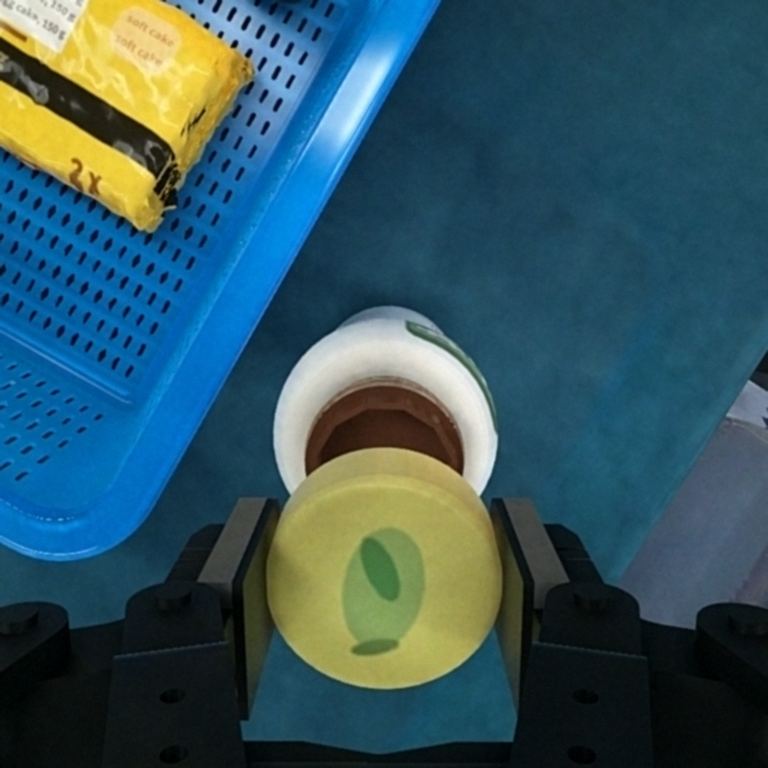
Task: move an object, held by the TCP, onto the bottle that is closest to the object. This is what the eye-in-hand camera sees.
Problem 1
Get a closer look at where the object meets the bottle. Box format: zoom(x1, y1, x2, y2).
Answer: zoom(180, 290, 590, 700)
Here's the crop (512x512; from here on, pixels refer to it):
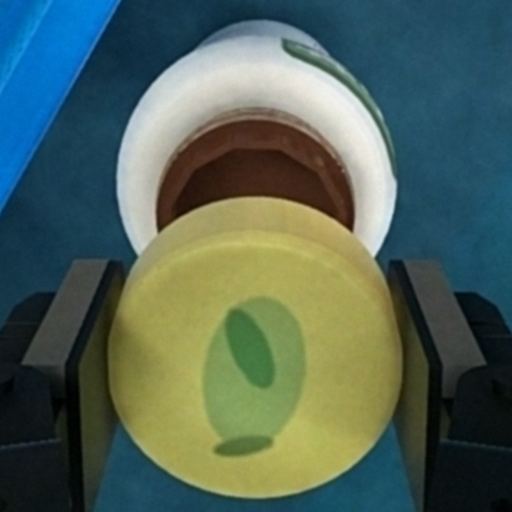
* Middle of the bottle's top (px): (254, 231)
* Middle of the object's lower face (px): (256, 320)
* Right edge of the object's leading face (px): (392, 322)
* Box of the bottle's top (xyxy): [162, 140, 346, 321]
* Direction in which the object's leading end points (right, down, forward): [0.02, -0.28, 0.96]
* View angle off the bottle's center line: 13°
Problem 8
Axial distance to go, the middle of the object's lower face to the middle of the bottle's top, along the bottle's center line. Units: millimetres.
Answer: Can't tell exactly when looking along the axis: roughly 23 to 44 mm. A look from the side would settle it.
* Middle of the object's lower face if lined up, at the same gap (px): (252, 290)
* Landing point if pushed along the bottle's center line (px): (258, 256)
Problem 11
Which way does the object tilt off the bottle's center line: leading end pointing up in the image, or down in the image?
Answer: Up
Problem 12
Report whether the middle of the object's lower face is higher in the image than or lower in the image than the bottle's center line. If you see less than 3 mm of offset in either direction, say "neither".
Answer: Lower
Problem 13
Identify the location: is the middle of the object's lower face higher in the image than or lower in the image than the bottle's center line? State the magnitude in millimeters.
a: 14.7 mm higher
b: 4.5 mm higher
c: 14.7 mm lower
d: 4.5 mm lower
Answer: d
